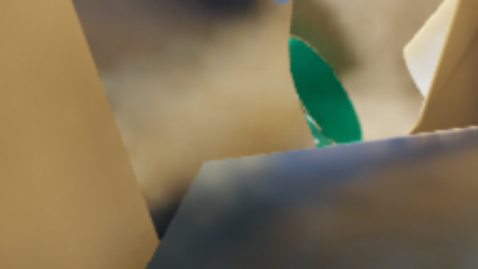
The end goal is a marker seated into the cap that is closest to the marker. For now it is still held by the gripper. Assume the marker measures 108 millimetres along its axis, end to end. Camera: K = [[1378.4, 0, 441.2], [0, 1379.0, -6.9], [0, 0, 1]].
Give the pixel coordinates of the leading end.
(424, 79)
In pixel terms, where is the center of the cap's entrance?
(323, 94)
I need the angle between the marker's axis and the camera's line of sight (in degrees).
74.7°
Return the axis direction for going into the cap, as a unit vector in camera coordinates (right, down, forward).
[-0.82, 0.52, 0.22]
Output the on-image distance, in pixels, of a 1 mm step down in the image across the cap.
9.0
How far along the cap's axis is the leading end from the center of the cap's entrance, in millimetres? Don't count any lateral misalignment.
11 mm
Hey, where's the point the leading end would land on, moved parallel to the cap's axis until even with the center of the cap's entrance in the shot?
(339, 132)
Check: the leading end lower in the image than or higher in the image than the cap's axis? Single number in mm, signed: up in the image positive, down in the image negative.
-5
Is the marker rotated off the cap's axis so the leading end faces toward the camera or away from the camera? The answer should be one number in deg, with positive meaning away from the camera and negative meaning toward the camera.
0.4
